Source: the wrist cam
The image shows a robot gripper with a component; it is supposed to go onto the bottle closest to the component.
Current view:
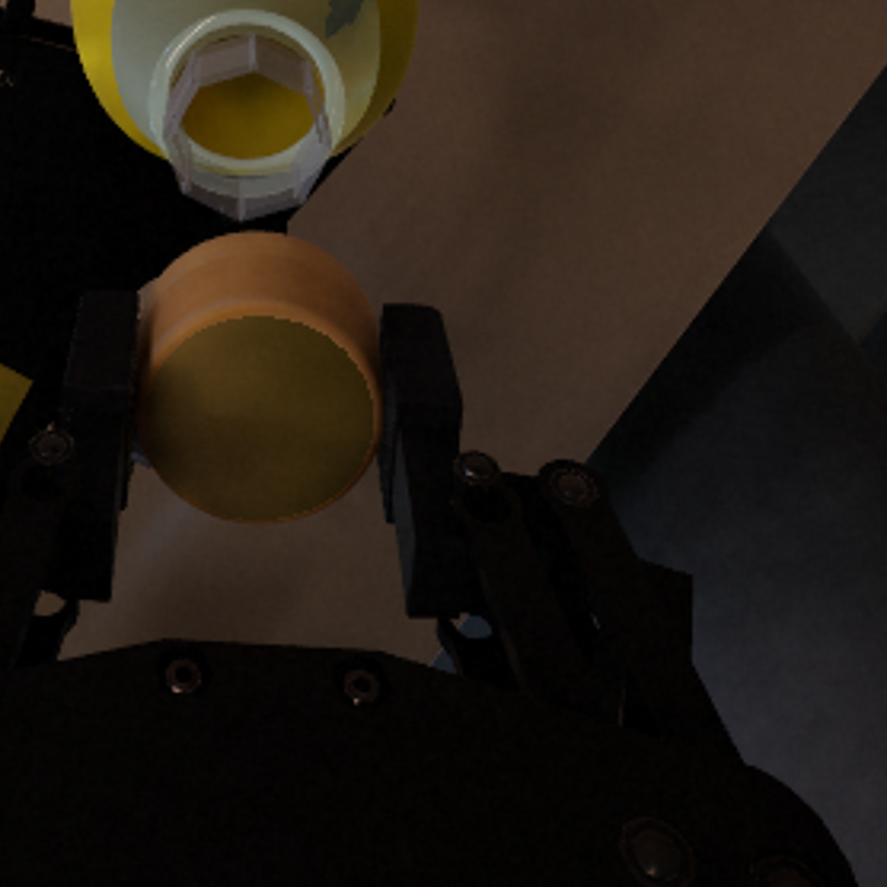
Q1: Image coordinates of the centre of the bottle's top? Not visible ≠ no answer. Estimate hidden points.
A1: (247, 143)
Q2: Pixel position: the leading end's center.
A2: (257, 338)
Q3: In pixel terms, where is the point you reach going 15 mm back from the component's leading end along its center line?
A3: (259, 412)
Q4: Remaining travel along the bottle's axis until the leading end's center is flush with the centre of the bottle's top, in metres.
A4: 0.0314 m
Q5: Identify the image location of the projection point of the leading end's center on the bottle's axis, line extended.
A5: (251, 250)
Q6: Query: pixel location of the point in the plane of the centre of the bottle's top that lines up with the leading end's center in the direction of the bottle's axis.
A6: (253, 219)
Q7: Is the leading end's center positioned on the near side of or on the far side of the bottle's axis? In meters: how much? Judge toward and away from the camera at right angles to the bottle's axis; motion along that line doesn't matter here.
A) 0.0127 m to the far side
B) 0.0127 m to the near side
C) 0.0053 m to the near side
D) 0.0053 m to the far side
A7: A
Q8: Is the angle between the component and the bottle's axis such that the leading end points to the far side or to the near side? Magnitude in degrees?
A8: Near side, 1°
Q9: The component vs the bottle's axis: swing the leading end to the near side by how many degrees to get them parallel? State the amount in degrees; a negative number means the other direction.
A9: -1
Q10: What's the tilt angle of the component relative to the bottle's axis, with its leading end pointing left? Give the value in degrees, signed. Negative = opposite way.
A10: 0
